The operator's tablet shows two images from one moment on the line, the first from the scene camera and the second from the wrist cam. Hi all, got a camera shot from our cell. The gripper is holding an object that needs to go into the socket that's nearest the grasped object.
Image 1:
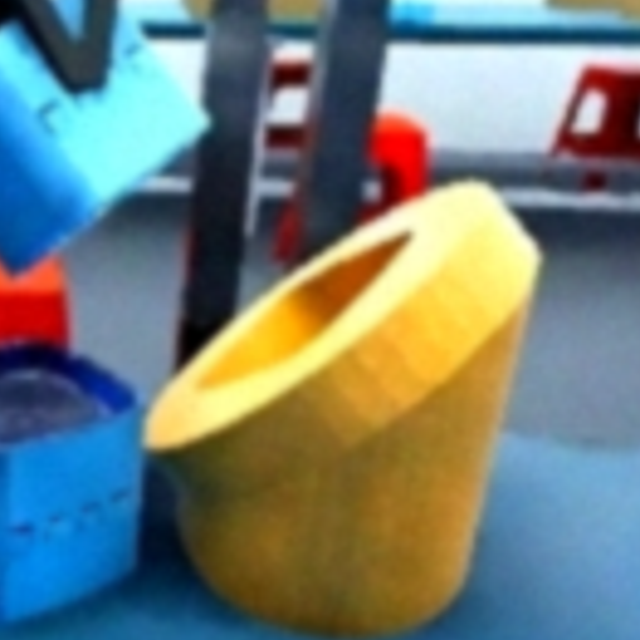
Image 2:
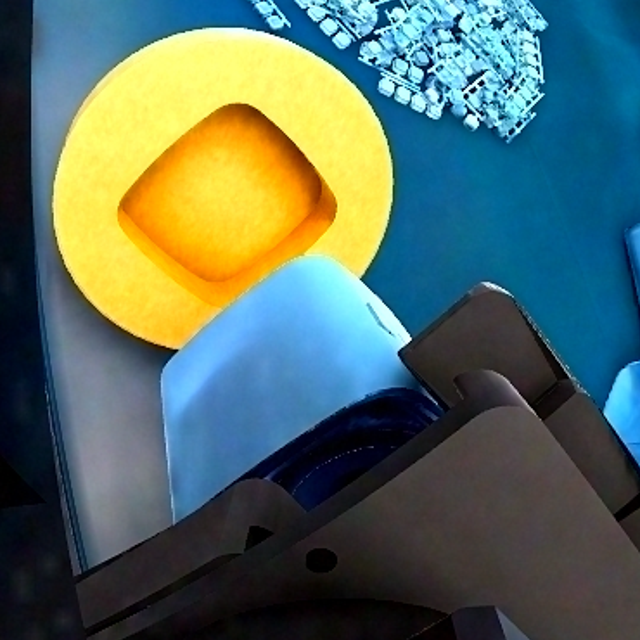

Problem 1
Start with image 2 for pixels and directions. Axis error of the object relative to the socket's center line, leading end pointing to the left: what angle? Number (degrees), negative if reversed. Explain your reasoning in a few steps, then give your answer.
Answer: Leading end at (295, 372)
50 mm back along its center line: (338, 482)
If it were straight, that would be at (342, 485)
The difference has a component of 2.9 px to the left
At about 3.7 px/mm, that's 2.9 / 3.7 = 0.8 mm
Its back end leans asin(0.8 / 50) = 1° that way, so its leading end points to the right
Answer: -1

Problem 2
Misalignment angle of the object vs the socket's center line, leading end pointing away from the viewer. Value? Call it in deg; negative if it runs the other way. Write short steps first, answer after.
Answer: Leading end at (295, 372)
50 mm back along its center line: (338, 482)
If it were straight, that would be at (342, 485)
The difference has a component of 4.1 px toward the viewer
At about 2.06 px/mm, that's 4.1 / 2.06 = 2.0 mm
Its back end leans asin(2.0 / 50) = 2° that way, so its leading end points away from the viewer
Answer: 2

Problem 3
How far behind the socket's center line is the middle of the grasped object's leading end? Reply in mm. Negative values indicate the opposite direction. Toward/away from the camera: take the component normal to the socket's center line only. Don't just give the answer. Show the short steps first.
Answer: Image 2: leading end at (295, 372), socket at (230, 212)
Image 1: leading end at (108, 207), socket at (297, 314)
Let g be the gap along the axis, d the offset away from image 2's camera, and s the offset to the right in image 2
s ≈ -0.3 mm
In image 2 it looks 57.3 mm out along the axis: 0.45 g + 0.89 d = 57.3
In image 1 it looks 69.5 mm out along the axis: 0.98 g - 0.06 d - 0.2 s = 69.5
Solving: g = 72.6 mm, d = 27.7 mm
Answer: 27.7
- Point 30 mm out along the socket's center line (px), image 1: (244, 250)
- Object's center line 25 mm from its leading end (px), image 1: (65, 151)
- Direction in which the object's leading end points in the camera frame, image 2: [-0.17, -0.39, 0.90]
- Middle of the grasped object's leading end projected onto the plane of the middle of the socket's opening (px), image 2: (251, 265)
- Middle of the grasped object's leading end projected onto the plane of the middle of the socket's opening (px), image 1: (238, 364)

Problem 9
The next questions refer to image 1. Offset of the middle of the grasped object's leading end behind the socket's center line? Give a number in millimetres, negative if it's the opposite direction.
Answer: -6.7

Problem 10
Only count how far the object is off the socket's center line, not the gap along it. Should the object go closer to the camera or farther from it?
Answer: Farther
